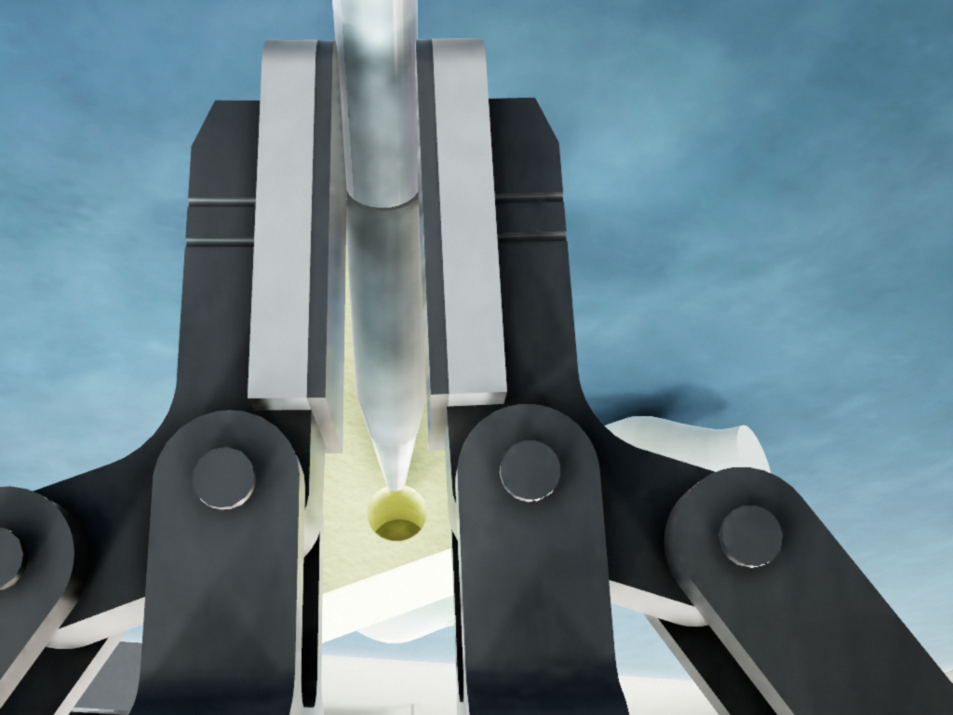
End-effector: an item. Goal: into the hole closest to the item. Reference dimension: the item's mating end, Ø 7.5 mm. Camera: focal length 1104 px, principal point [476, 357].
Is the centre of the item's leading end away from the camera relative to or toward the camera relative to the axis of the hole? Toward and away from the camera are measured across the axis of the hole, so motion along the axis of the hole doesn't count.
away
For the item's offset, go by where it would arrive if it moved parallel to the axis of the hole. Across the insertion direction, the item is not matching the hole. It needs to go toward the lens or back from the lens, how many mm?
Toward the lens, 4 mm.
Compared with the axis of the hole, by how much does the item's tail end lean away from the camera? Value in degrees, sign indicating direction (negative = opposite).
15
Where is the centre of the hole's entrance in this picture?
[397, 512]
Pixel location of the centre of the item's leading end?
[395, 483]
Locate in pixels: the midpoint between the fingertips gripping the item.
[379, 146]
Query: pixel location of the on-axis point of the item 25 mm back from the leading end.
[390, 368]
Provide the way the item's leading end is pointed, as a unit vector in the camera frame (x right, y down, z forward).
[-0.03, 0.70, 0.72]
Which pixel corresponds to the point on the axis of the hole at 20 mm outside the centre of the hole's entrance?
[393, 456]
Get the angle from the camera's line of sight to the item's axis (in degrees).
38°
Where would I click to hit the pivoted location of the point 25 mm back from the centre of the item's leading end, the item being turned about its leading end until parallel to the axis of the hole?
[391, 408]
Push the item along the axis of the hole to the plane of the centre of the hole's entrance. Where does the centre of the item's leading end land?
[396, 485]
